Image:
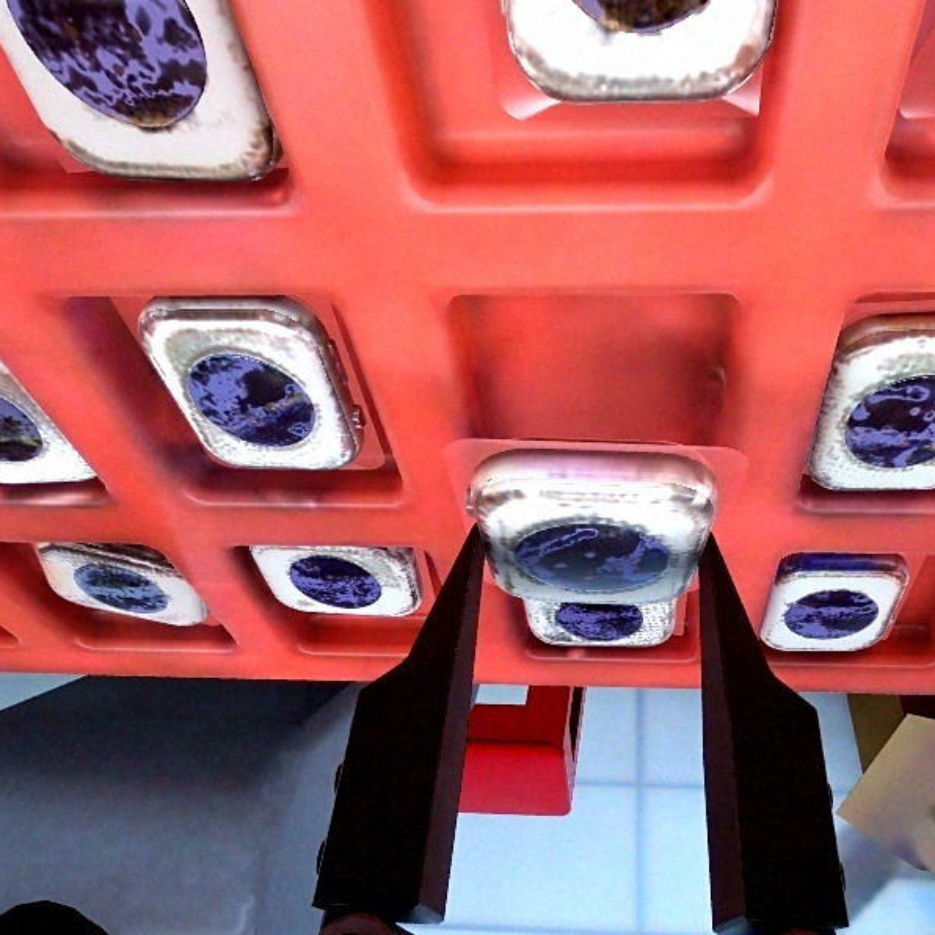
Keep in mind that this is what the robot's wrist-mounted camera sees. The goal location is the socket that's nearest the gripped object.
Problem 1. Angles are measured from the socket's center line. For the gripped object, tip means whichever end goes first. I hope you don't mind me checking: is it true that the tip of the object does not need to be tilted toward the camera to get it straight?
Yes

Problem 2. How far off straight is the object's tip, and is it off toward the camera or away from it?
11°, toward the camera

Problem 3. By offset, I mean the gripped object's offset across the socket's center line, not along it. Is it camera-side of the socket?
Yes.

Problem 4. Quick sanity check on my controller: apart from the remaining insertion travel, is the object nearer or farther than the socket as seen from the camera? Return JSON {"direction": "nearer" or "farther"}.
{"direction": "nearer"}

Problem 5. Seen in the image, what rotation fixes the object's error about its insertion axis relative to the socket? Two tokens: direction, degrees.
anticlockwise 4

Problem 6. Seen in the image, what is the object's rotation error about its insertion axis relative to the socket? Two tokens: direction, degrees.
clockwise 4
